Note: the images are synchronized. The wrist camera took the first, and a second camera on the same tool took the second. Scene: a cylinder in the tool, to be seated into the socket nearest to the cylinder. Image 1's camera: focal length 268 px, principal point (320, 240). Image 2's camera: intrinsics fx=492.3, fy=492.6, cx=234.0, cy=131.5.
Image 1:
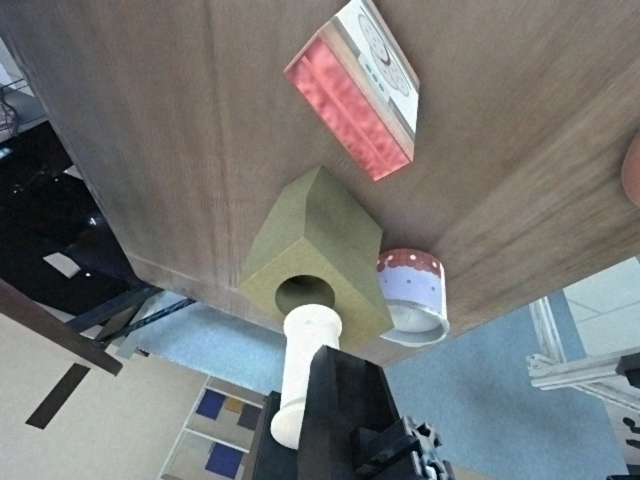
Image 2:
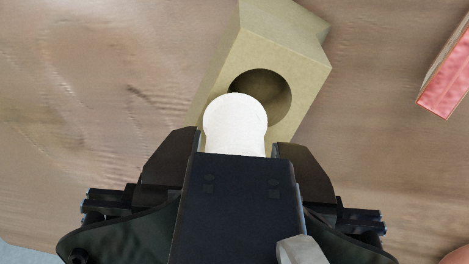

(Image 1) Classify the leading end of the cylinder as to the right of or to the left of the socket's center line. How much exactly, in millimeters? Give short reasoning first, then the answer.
Leading end at (312, 325), socket at (305, 299)
Gap along the axis ≈ 4.3 mm
Pushed straight in, it lands at (312, 319)
Its miss has a component of 8.2 px right
Scale that way ≈ 1.9 px/mm
Offset = 8.2 / 1.9 = 4.3 mm
Final answer: right, 4.3 mm

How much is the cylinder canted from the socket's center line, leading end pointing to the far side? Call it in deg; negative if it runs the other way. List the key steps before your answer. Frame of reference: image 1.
If it were straight, the cylinder would be seen about 46° from end-on
It's seen about 47° from end-on
Its back end leans 47 - 46 = 1° to the far side, so its leading end points to the near side
Final answer: -1

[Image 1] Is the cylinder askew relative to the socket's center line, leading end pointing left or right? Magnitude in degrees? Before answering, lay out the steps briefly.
Leading end at (312, 325)
10 mm back along its center line: (312, 341)
If it were straight, that would be at (312, 341)
The difference has a component of 0.0 px left
At about 2.03 px/mm, that's 0.0 / 2.03 = 0.0 mm
Its back end leans asin(0.0 / 10) = 0° that way
Final answer: 0°

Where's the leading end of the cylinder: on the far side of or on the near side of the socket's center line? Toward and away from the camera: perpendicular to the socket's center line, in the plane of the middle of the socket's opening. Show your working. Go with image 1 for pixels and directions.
Image 1: leading end at (312, 325), socket at (305, 299)
Image 2: leading end at (235, 121), socket at (258, 99)
Let g be the gap along the axis, d the offset away from image 1's camera, and s the offset to the right in image 1
s ≈ 4.3 mm
In image 1 it looks 13.3 mm out along the axis: 0.66 g + 0.75 d - 0.02 s = 13.3
In image 2 it looks -12.4 mm across the axis (right is positive): -0.96 d + 0.27 s = -12.4
Solving: g = 4.2 mm, d = 14.1 mm
Final answer: far side

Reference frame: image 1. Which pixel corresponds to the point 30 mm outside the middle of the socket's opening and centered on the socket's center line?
(303, 348)

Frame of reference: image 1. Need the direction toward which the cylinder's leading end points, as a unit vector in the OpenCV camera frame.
[-0.02, -0.49, 0.87]

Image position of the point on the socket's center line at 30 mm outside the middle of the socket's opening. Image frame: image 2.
(262, 129)

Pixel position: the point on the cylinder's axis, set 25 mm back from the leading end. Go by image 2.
(234, 148)

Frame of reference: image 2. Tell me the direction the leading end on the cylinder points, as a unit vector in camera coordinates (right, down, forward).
[0.00, -0.47, 0.88]

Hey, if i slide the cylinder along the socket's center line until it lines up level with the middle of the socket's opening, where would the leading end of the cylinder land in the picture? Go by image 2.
(235, 117)
